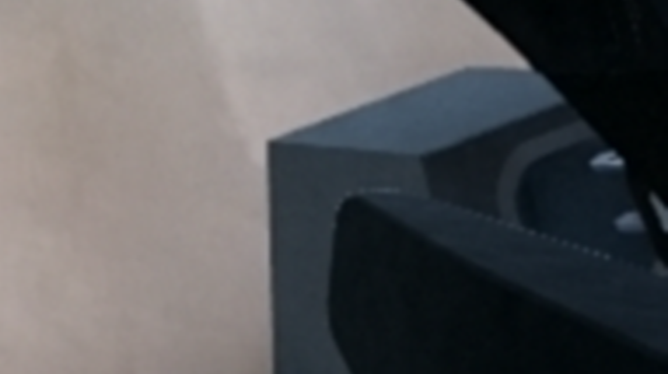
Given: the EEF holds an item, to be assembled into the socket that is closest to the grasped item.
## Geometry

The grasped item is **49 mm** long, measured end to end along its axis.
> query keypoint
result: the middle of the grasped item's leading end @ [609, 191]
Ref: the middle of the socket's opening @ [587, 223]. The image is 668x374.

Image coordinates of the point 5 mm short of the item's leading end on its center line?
[632, 191]

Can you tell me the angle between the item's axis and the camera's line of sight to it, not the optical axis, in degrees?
48.9°

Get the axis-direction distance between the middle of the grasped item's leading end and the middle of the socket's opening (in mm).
7.1 mm

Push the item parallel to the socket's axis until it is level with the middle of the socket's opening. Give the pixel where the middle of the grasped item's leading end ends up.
[580, 188]

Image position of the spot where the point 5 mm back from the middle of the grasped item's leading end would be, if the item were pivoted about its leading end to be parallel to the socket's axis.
[631, 193]

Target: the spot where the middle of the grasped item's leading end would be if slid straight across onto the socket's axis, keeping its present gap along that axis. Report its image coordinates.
[617, 227]

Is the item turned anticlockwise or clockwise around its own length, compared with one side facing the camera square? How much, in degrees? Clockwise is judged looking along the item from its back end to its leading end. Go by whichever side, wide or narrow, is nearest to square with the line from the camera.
anticlockwise, 23.2°

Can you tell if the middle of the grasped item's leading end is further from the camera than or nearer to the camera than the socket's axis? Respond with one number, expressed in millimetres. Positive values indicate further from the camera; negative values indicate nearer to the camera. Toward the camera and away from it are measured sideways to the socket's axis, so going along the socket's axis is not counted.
-2.4

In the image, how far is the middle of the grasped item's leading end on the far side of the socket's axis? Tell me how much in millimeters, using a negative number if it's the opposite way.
-2.4

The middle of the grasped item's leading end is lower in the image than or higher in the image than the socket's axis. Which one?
higher

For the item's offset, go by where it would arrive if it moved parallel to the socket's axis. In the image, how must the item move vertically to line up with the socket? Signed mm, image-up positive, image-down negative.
-7.0 mm
